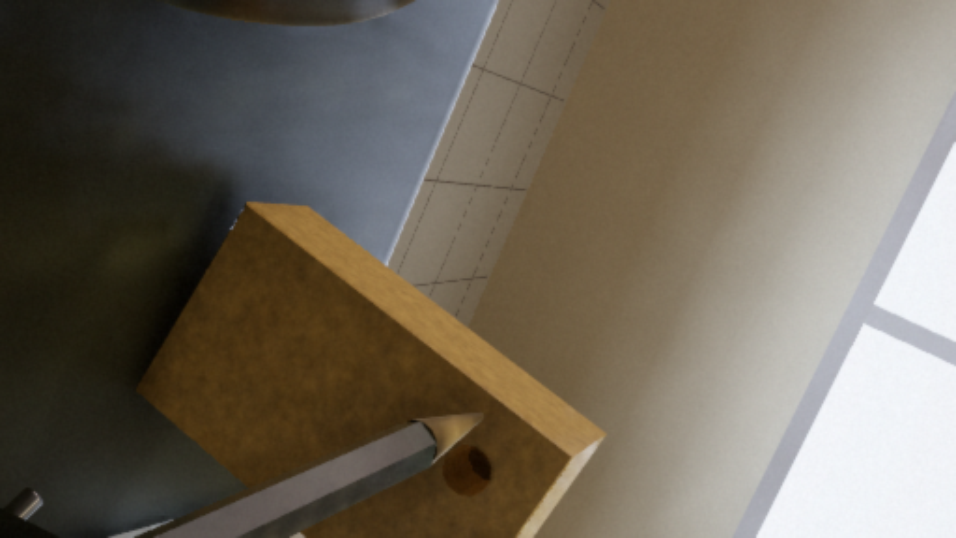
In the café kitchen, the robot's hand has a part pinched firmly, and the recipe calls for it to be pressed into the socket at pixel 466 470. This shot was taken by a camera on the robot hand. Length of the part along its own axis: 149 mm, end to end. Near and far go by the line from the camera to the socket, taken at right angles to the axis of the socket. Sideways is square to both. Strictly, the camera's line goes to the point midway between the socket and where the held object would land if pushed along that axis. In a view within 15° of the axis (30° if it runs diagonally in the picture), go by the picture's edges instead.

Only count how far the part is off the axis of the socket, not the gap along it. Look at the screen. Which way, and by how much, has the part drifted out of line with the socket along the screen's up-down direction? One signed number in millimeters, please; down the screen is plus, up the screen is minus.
-6.3 mm
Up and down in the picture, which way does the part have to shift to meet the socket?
Down
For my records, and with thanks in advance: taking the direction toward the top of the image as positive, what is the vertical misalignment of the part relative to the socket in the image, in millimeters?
+6.3 mm
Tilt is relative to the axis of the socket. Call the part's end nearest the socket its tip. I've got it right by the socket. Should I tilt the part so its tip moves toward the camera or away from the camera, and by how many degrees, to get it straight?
Tip away from the camera, 16°
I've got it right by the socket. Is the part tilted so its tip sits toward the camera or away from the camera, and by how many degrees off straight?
Tip toward the camera, 16°
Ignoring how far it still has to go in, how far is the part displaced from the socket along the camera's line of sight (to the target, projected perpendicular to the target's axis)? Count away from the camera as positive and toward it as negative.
-8.9 mm
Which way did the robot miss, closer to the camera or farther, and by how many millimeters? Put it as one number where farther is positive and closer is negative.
-8.9 mm
